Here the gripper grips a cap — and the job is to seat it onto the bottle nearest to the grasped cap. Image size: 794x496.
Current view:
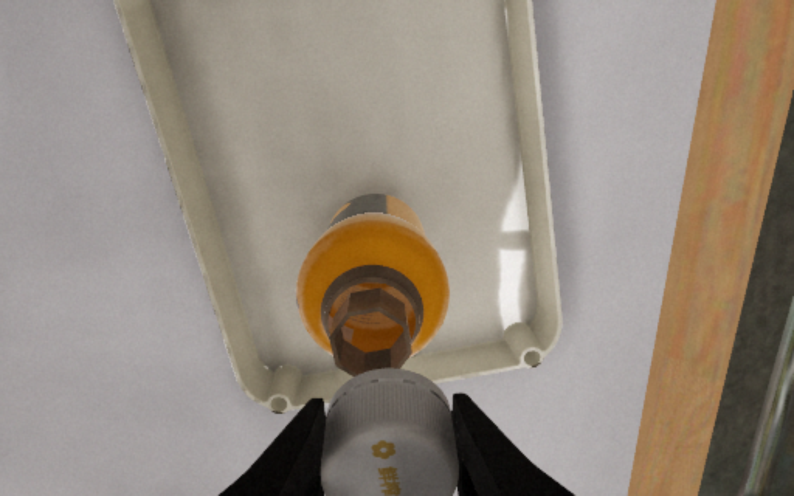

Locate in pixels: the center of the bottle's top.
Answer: [370, 345]
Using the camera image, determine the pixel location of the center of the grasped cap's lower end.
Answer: [389, 417]
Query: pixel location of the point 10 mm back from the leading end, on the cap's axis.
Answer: [389, 449]
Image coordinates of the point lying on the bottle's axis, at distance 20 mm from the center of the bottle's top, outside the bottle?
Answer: [369, 381]
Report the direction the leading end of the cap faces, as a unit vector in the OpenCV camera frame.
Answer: [-0.03, -0.39, 0.92]
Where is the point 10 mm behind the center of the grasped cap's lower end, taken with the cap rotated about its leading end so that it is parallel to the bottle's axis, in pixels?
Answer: [389, 445]
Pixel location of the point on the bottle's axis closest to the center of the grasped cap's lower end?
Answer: [368, 399]
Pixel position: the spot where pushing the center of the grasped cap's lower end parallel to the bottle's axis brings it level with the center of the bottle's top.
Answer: [387, 360]
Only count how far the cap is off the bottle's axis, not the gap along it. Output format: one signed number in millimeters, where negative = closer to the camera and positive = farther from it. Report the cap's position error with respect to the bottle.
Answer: 5.2
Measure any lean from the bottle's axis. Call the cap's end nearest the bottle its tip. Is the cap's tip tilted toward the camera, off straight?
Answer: Yes.
